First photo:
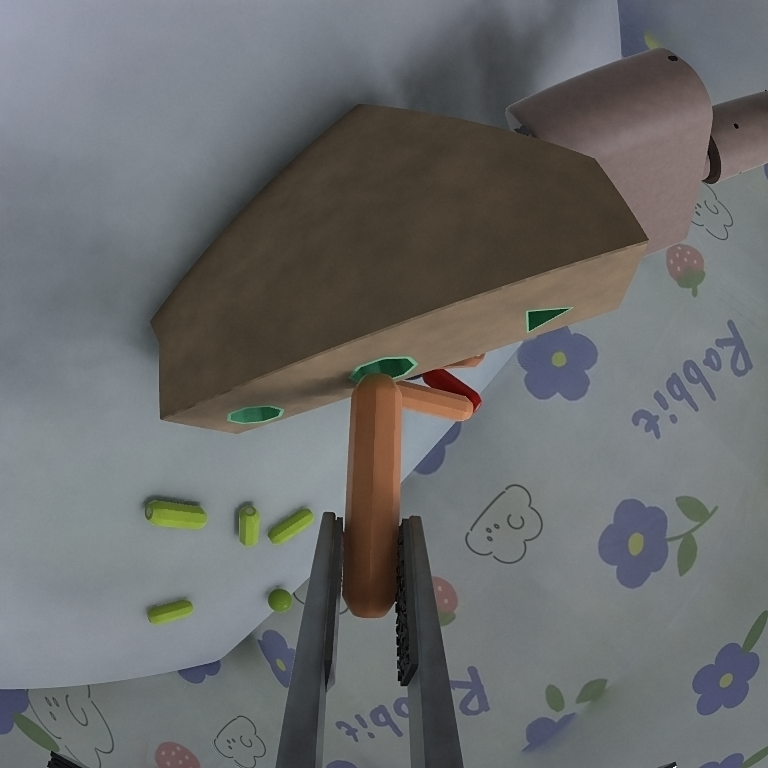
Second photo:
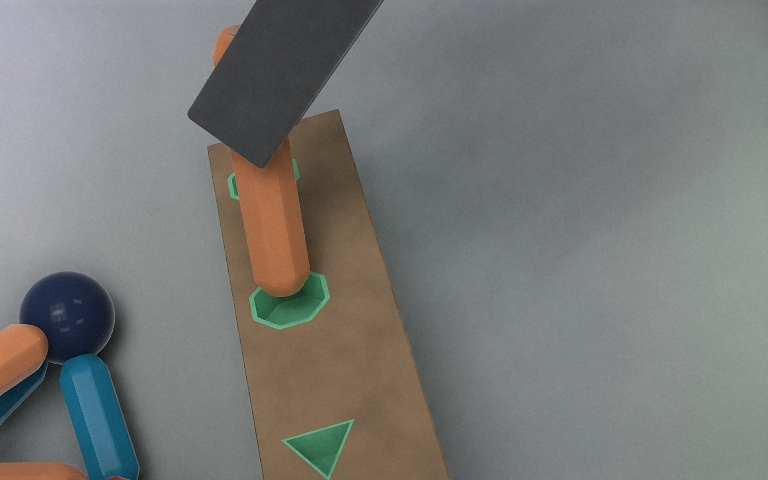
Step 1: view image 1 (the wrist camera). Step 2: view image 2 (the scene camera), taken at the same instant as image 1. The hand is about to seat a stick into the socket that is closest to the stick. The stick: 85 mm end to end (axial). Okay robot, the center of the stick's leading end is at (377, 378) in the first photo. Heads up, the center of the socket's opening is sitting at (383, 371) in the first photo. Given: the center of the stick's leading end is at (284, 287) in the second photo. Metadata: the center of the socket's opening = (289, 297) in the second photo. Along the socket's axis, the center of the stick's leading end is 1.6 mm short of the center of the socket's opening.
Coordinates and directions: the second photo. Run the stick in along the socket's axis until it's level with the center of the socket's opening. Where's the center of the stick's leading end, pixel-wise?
(285, 291)
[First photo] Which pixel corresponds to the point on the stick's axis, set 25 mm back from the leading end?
(374, 444)
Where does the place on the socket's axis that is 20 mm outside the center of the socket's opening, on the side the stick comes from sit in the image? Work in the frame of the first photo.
(395, 423)
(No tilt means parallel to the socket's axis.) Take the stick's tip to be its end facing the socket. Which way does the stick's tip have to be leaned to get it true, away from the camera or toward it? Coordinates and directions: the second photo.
Away
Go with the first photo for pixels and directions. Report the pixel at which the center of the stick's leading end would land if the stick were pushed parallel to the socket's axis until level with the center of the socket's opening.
(376, 374)
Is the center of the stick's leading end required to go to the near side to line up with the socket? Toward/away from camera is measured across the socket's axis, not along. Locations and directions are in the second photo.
yes
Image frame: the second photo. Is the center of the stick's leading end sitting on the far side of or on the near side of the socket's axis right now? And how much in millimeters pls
3.1 mm to the far side
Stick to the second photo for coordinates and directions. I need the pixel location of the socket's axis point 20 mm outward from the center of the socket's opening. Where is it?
(272, 251)
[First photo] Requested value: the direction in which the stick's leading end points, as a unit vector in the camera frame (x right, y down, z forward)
[0.03, -0.94, 0.35]
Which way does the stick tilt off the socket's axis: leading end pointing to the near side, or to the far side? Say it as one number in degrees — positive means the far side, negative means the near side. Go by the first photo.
3.2
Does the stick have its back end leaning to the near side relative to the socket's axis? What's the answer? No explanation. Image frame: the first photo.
yes
